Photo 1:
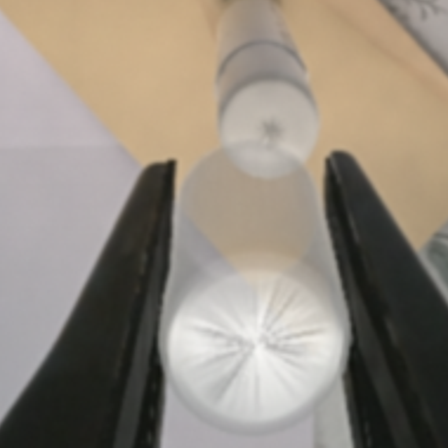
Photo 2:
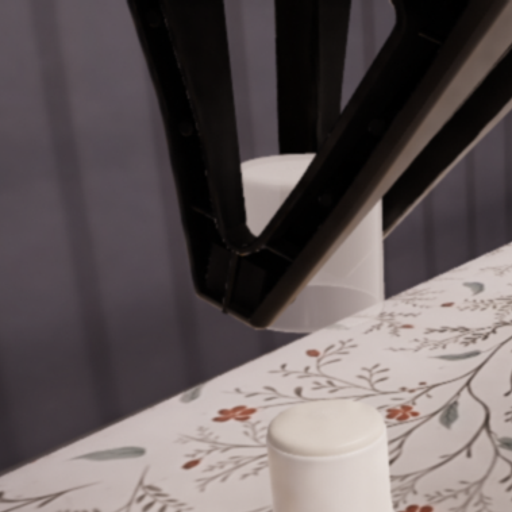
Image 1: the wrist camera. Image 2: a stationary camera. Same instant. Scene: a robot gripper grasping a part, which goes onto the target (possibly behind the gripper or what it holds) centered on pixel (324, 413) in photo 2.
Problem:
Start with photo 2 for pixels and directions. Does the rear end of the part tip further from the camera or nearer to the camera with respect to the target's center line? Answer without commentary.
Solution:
Nearer

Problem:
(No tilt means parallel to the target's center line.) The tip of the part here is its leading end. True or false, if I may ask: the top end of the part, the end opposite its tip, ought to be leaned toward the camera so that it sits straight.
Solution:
False

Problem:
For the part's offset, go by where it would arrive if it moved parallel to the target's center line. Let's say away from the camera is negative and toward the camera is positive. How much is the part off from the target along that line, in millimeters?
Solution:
+6.5 mm

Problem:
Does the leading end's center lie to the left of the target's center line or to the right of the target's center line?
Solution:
Left

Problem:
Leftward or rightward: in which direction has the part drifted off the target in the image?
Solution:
Leftward

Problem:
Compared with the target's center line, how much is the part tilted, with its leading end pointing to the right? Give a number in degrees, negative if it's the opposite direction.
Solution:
-2.6

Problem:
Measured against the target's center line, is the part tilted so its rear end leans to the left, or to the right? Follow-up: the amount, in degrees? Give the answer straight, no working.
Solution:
Right, 2.6 degrees
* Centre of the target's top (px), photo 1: (270, 131)
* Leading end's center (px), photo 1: (248, 212)
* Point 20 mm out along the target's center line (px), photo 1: (279, 182)
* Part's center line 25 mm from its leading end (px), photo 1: (255, 343)
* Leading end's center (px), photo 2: (311, 306)
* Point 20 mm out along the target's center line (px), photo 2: (316, 315)
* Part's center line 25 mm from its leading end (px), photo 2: (306, 168)
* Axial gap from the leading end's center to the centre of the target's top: 23.8 mm
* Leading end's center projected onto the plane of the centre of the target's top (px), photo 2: (321, 427)
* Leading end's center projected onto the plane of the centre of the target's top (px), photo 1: (243, 145)
